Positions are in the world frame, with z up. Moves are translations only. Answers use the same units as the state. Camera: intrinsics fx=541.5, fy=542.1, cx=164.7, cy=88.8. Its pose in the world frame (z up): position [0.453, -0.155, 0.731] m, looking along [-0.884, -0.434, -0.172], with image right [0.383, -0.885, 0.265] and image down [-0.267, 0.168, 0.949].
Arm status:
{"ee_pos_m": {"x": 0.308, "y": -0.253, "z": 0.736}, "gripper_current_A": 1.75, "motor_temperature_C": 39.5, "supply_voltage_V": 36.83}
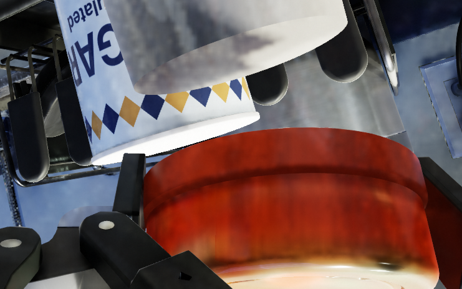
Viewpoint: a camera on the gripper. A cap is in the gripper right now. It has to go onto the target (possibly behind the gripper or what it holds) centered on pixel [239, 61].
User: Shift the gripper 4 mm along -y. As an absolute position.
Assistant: {"x": 0.308, "y": -0.257, "z": 0.736}
